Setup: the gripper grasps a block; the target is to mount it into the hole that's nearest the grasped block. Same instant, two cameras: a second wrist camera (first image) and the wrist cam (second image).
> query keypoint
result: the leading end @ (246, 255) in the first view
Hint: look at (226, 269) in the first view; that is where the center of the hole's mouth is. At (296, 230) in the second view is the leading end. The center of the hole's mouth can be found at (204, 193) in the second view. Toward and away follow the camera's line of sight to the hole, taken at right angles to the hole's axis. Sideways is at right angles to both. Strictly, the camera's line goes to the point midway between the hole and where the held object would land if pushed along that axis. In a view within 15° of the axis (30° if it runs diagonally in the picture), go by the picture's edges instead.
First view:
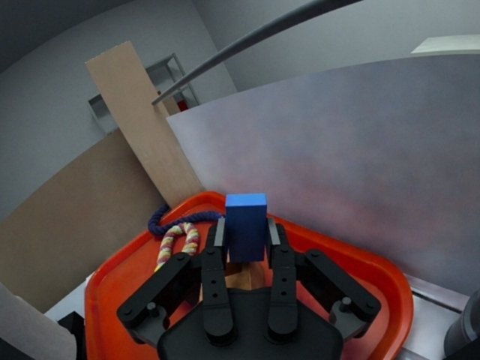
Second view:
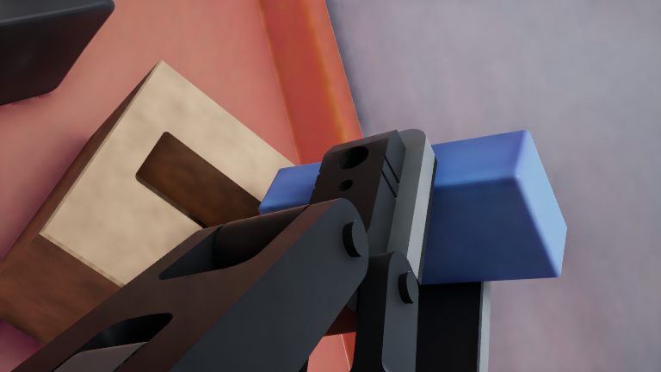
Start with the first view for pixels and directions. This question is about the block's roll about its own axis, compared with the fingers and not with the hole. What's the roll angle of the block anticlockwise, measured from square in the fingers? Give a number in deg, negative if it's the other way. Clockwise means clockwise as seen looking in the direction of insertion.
0
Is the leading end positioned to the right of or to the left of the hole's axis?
Right
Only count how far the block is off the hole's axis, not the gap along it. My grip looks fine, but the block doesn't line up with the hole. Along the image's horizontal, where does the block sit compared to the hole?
To the right of it.
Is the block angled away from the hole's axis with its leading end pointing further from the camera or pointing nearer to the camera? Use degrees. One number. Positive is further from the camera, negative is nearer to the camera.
12
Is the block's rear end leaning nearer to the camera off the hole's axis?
Yes
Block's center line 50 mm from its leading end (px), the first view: (245, 210)
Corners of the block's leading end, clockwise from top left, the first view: (230, 250), (263, 249), (264, 261), (229, 262)
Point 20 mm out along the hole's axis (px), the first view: (215, 255)
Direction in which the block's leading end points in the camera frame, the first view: [0.04, 0.87, 0.49]
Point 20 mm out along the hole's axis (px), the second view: (251, 155)
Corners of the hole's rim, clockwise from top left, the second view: (164, 128), (266, 206), (244, 257), (133, 178)
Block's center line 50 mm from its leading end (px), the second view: (493, 205)
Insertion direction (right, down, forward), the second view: [-0.63, 0.42, 0.66]
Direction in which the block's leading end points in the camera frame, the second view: [-0.85, 0.14, 0.51]
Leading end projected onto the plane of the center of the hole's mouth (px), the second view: (282, 239)
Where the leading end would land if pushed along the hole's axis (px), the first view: (249, 260)
